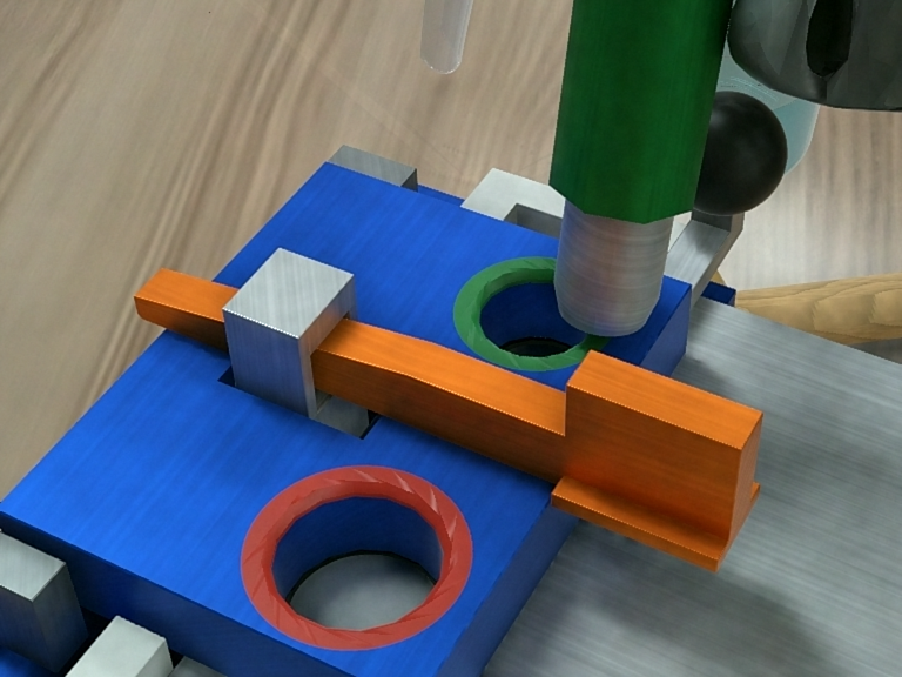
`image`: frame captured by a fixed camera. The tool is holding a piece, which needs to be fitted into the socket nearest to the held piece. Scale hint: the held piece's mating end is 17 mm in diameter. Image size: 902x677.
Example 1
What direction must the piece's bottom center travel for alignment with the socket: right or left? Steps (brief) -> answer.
Bottom at (602, 312), socket at (535, 312)
Gap along the axis ≈ 2.0 mm
Pushed straight in, it lands at (602, 321)
Its miss has a component of 66.7 px right
Scale that way ≈ 6.17 px/mm
Offset = 66.7 / 6.17 = 10.8 mm
Answer: left
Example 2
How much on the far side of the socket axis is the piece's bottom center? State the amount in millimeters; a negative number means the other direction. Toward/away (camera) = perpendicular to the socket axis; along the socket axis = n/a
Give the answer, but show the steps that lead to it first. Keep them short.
Bottom at (602, 312), socket at (535, 312)
Gap along the axis ≈ 2.0 mm
Pushed straight in, it lands at (602, 321)
Its miss has a component of 7.8 px to the near side
Scale that way ≈ 4.26 px/mm
Offset = 7.8 / 4.26 = 1.8 mm
Answer: -1.8
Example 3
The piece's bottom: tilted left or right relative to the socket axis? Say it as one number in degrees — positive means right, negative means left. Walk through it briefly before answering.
Bottom at (602, 312)
50 mm back along its center line: (650, 24)
If it were straight, that would be at (613, 53)
The difference has a component of 37.5 px right
At about 7.08 px/mm, that's 37.5 / 7.08 = 5.3 mm
Its top leans asin(5.3 / 50) = 6° that way, so its bottom points left
Answer: -6
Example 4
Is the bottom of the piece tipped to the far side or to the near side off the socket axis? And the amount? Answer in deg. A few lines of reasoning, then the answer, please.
If it were straight, the piece would be seen about 46° from end-on
It's seen about 57° from end-on
Its top leans 57 - 46 = 11° to the far side, so its bottom points to the near side
Answer: 11 degrees to the near side
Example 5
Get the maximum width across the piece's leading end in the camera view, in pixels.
93
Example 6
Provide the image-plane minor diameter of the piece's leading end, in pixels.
51
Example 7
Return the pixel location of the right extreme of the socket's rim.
(596, 313)
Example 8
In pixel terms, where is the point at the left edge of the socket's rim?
(474, 310)
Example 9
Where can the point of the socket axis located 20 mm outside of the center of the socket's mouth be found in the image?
(535, 218)
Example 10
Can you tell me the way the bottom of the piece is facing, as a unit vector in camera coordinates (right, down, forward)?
[-0.08, 0.82, 0.57]
